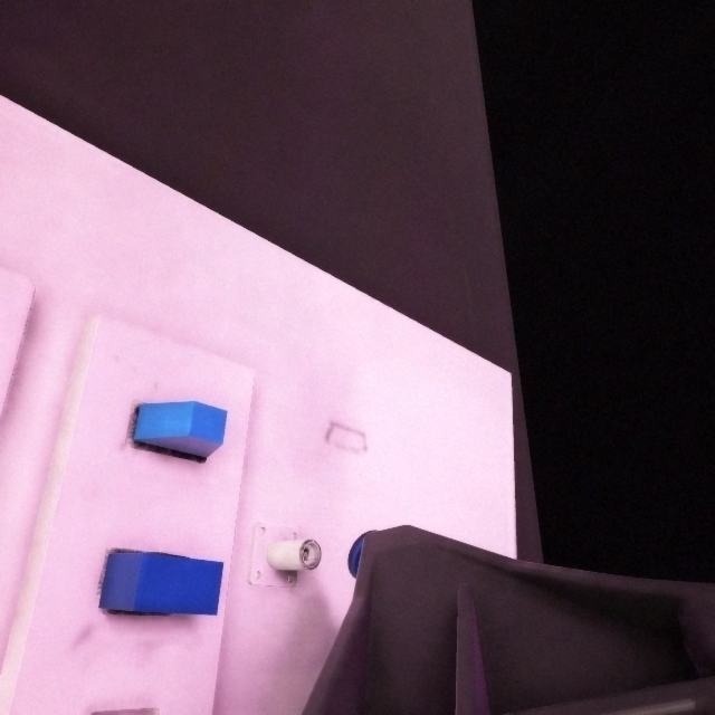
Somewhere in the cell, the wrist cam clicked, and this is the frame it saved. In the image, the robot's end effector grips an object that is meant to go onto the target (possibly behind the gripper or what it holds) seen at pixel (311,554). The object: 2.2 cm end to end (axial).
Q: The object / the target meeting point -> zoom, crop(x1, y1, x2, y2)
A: crop(270, 480, 400, 610)
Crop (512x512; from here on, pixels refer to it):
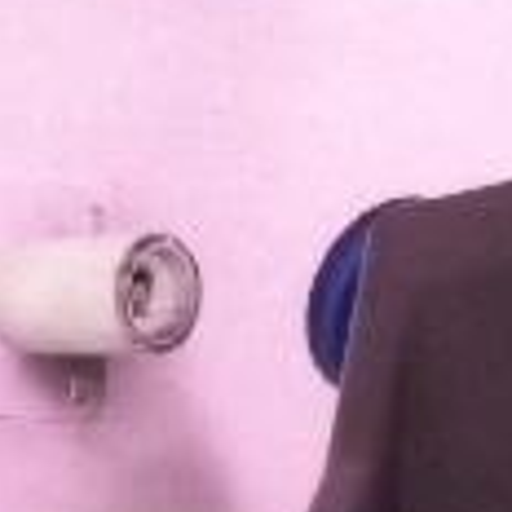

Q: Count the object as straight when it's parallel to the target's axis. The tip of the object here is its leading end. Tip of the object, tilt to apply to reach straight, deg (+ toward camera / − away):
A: 9°

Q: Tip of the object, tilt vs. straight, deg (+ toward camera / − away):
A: -9°

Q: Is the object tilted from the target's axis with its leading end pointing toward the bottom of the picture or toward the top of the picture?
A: Up
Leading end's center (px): [387, 294]
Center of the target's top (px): [162, 293]
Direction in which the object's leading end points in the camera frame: [-0.57, -0.12, 0.81]
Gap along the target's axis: 2.17 cm
